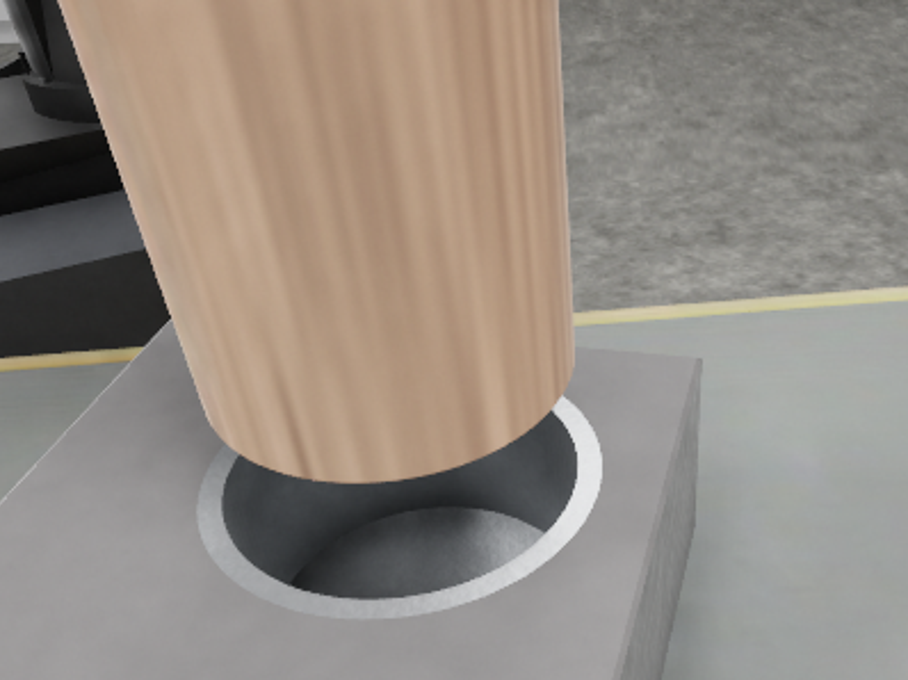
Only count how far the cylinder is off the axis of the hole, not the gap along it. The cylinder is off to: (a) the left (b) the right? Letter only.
b
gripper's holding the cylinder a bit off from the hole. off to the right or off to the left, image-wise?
to the right
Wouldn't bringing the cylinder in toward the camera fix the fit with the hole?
No
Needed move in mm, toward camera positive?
-2.2 mm
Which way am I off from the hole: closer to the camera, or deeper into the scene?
Closer to the camera.
